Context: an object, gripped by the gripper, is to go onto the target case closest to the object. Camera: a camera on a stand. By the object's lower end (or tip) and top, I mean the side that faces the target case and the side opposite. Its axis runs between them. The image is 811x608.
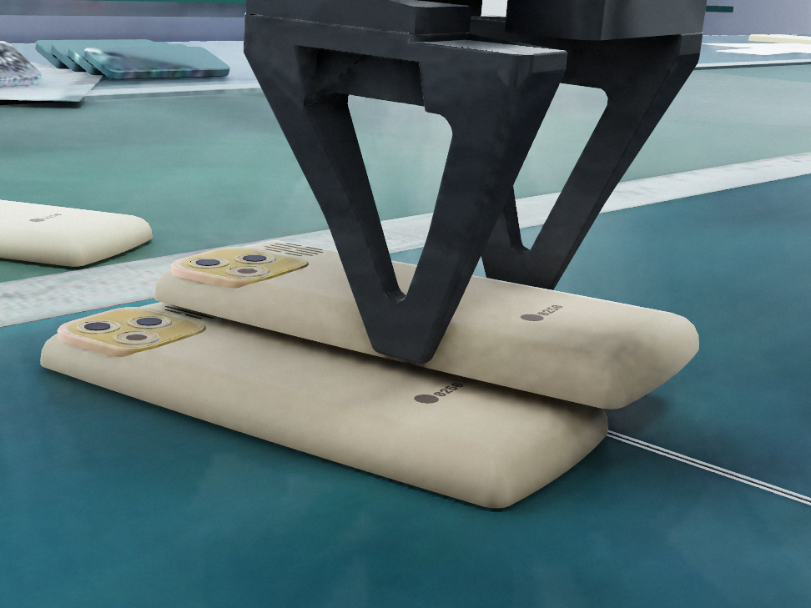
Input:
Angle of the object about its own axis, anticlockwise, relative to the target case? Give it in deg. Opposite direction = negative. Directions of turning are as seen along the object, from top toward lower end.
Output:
-1
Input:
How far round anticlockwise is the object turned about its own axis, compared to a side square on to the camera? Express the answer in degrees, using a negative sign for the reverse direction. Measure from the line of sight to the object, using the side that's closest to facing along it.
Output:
-31
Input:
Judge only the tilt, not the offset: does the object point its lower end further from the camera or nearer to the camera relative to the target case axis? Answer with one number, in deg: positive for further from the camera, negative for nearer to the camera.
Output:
0
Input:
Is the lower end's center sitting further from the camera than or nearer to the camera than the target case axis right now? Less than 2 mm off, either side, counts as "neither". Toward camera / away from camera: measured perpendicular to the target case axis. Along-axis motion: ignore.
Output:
Further
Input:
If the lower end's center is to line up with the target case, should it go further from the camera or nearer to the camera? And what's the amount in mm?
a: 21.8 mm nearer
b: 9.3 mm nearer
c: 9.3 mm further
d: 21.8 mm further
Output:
a
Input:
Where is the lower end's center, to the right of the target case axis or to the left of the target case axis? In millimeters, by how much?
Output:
Right, 25.7 mm
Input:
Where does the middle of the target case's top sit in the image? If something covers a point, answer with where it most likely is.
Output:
(305, 358)
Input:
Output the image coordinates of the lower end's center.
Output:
(412, 322)
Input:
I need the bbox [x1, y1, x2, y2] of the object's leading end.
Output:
[138, 260, 709, 414]
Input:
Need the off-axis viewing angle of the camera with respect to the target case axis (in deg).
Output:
72°
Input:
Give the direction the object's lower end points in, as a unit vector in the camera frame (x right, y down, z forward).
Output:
[-0.03, 0.96, 0.28]
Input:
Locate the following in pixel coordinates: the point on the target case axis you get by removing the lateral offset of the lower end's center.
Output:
(306, 344)
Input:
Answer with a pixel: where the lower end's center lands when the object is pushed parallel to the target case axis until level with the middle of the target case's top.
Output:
(411, 335)
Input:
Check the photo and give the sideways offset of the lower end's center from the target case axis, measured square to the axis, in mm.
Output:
33.7 mm
